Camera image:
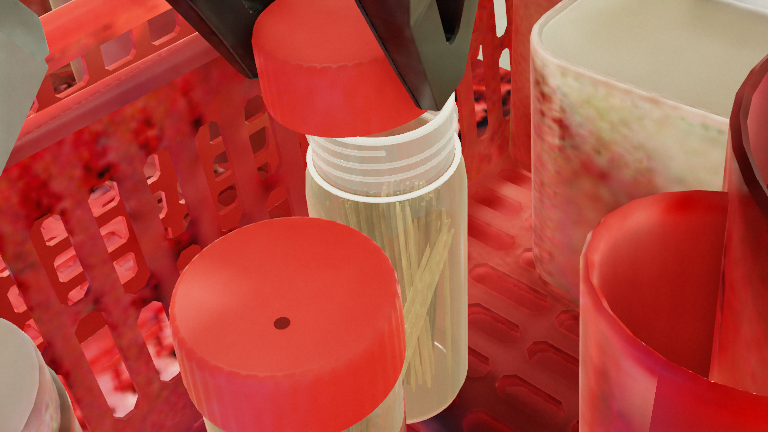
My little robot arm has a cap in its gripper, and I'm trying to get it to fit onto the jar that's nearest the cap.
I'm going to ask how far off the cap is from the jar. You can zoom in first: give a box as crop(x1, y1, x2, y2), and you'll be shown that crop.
crop(150, 0, 530, 380)
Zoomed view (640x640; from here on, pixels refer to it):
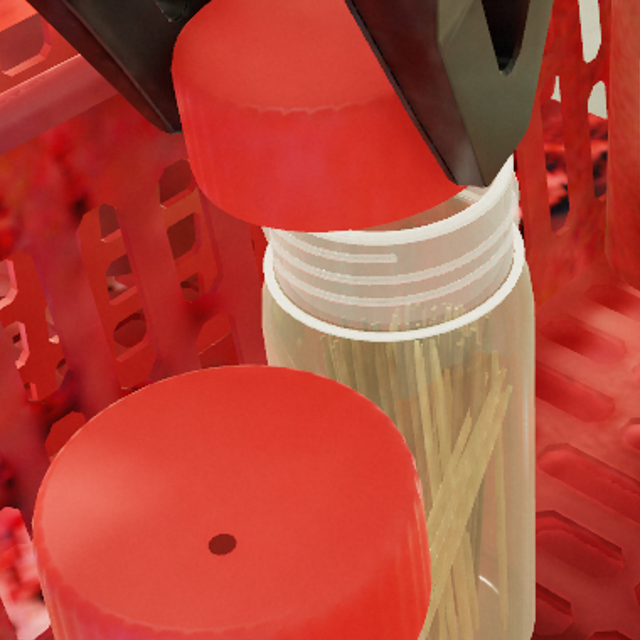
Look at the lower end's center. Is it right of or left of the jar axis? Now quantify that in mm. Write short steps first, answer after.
Lower end at (348, 137), jar at (386, 161)
Gap along the axis ≈ 3.9 mm
Pushed straight on, it lands at (350, 162)
Its miss has a component of 35.1 px left
Scale that way ≈ 7.37 px/mm
Offset = 35.1 / 7.37 = 4.8 mm
=> left, 4.8 mm
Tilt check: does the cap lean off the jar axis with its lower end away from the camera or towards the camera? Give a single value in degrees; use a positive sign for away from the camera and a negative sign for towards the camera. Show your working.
Lower end at (348, 137)
10 mm back along its center line: (337, 72)
If it were straight, that would be at (342, 72)
The difference has a component of 0.4 px away from the camera
At about 3.96 px/mm, that's 0.4 / 3.96 = 0.1 mm
Its back end leans asin(0.1 / 10) = 1° that way, so its lower end points towards the camera
=> -1
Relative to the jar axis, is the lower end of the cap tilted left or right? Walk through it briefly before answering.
Lower end at (348, 137)
10 mm back along its center line: (337, 72)
If it were straight, that would be at (342, 72)
The difference has a component of 4.8 px left
At about 7.7 px/mm, that's 4.8 / 7.7 = 0.6 mm
Its back end leans asin(0.6 / 10) = 3° that way, so its lower end points right
=> right
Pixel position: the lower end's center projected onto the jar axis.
(384, 137)
